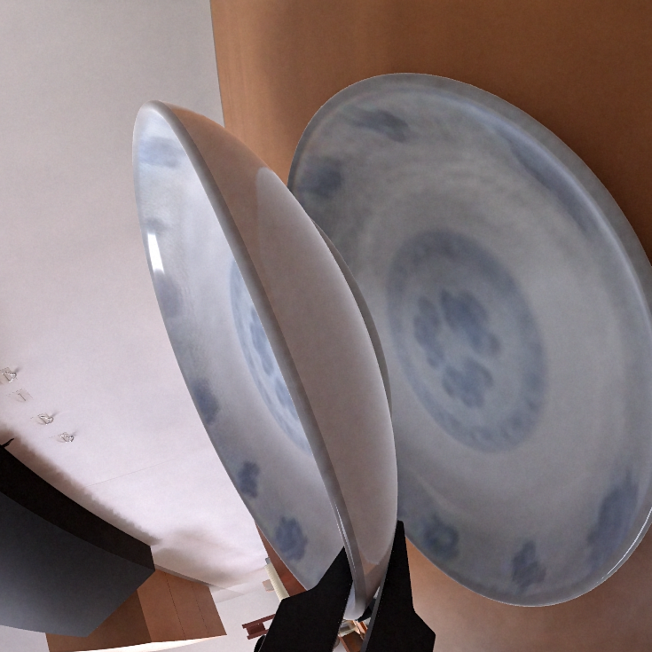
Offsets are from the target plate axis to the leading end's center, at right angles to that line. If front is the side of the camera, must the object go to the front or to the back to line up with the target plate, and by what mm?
To the front, 27.1 mm.
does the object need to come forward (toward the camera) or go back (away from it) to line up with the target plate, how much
forward, 27.1 mm
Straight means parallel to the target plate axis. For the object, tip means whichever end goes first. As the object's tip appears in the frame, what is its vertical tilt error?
Tip tilted up
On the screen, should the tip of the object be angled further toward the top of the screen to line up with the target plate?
No
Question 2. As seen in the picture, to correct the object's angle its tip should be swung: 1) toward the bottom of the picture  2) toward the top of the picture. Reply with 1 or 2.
1
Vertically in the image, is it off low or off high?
High
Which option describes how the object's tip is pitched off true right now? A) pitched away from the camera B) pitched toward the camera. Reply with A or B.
A
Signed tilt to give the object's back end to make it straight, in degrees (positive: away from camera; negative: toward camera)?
+9°
